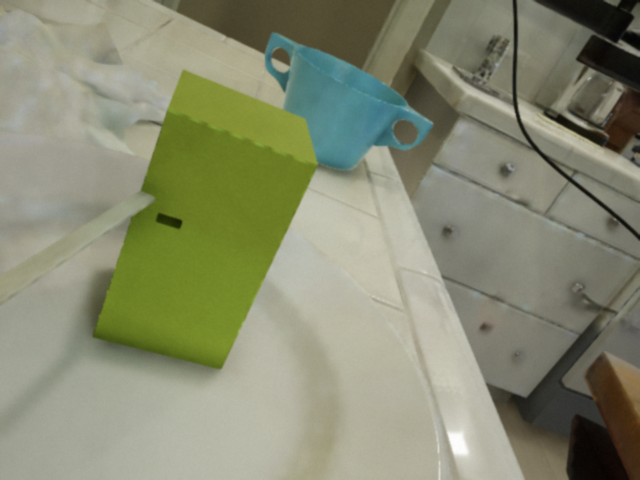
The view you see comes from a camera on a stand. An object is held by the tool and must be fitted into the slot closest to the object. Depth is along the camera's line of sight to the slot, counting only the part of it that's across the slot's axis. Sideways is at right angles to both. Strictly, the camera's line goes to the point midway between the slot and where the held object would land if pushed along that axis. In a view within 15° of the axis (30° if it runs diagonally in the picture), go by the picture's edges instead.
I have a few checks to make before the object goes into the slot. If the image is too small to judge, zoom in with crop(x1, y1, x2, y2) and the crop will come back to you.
crop(40, 130, 190, 280)
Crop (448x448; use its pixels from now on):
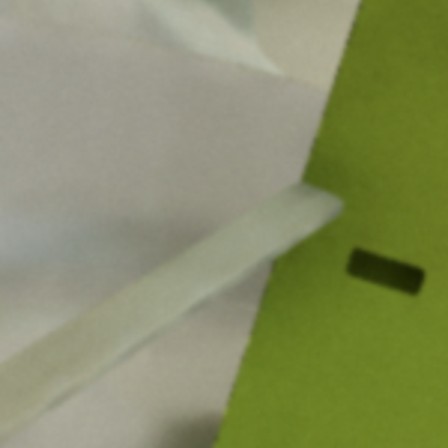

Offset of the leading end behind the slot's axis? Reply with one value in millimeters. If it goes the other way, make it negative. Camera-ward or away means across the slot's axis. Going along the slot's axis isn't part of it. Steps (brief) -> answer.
Leading end at [320, 196], slot at [385, 272]
Gap along the axis ≈ 1.3 mm
Pushed straight in, it lands at [323, 189]
Its miss has a component of 61.8 px toward the viewer
Scale that way ≈ 9.72 px/mm
Offset = 61.8 / 9.72 = 6.4 mm
Answer: -6.4

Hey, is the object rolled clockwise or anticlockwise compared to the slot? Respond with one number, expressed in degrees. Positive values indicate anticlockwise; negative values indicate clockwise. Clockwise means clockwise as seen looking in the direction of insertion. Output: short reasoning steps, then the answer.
Across its leading end, its midline runs from [296, 185] to [345, 206]
Matched to the slot, that would run from [296, 184] to [345, 208]
So it's rolled about 4° anticlockwise
Answer: +4

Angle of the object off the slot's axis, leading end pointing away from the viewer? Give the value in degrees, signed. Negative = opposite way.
+2

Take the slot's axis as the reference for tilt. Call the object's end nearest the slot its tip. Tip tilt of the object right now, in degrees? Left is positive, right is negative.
-19°

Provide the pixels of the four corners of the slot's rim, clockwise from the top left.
[353, 246], [427, 270], [417, 297], [343, 273]

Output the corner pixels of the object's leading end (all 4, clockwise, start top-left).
[297, 179], [347, 200], [344, 213], [294, 192]

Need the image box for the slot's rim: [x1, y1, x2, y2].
[343, 246, 427, 297]

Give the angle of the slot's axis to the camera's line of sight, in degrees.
29 degrees

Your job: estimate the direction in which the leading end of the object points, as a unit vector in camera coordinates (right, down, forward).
[0.19, -0.36, 0.91]

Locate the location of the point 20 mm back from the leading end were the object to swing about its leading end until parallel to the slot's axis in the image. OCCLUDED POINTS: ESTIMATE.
[282, 306]

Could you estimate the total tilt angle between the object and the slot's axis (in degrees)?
19 degrees

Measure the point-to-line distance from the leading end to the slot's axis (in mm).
9.6 mm
